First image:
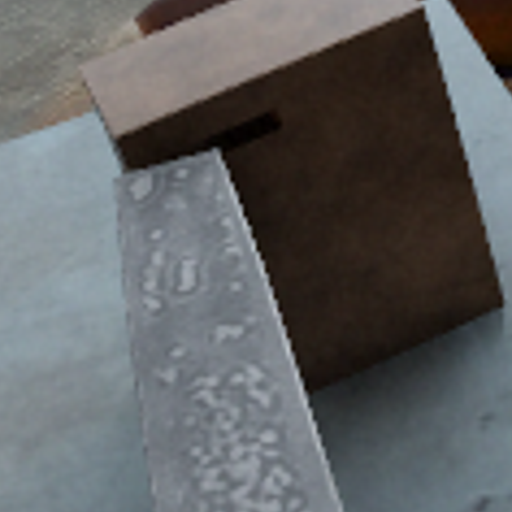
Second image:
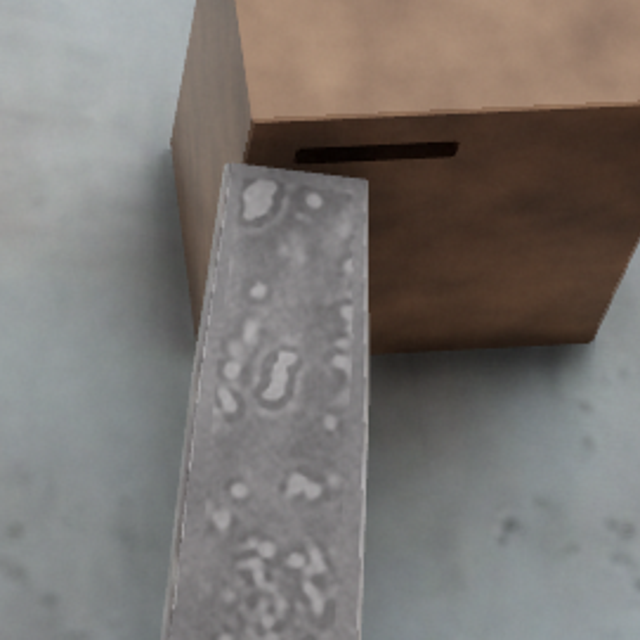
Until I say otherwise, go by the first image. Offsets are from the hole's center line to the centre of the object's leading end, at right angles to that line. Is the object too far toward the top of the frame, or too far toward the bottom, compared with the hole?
Too far toward the bottom

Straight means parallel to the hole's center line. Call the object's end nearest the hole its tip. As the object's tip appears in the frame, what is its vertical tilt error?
Tip tilted up

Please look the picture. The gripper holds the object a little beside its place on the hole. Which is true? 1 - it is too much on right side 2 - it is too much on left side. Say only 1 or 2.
2

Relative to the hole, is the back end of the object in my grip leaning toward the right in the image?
No

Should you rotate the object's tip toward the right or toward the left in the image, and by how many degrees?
Toward the left, 3.4°

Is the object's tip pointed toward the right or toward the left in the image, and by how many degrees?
Toward the right, 3.4°

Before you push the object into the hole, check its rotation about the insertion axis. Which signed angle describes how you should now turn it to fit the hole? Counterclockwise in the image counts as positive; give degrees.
+3.6°
